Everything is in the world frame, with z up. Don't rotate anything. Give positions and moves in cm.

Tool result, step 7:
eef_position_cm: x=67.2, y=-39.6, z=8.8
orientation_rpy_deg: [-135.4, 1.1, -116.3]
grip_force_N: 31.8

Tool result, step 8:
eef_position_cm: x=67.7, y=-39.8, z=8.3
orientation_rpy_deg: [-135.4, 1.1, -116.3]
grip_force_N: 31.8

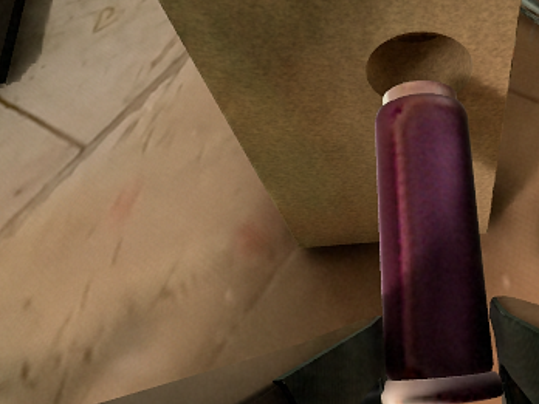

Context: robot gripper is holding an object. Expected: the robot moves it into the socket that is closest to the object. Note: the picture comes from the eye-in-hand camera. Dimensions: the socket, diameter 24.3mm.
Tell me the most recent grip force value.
31.8 N
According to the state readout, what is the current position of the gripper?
x=67.7, y=-39.8, z=8.3
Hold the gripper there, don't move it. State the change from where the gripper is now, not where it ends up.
x=0.0, y=0.0, z=0.0
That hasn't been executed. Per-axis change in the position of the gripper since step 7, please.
x=0.5, y=-0.2, z=-0.5
